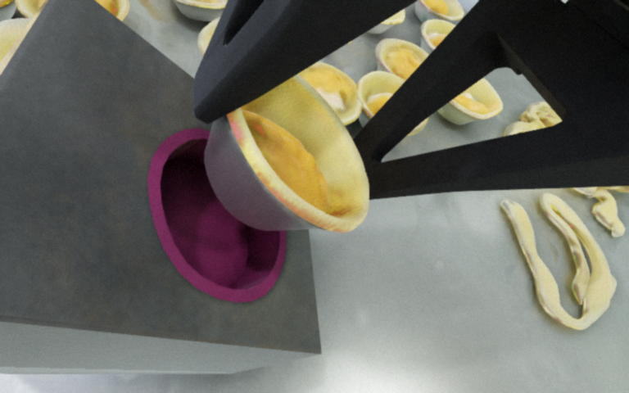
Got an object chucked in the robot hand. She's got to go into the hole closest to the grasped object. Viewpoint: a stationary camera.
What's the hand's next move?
Tilt the object's back end 7 deg down in the image, pivoting on its leading end. Shift the object 5 mm down in the image and 5 mm closer to the camera. Then guide it straight in.
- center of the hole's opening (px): (229, 210)
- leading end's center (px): (247, 182)
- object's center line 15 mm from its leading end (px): (284, 154)
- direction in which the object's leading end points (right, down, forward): [-0.75, 0.48, 0.46]
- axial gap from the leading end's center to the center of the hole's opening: 7 mm
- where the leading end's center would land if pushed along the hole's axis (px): (231, 191)
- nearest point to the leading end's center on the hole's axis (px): (247, 201)
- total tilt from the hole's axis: 7 deg
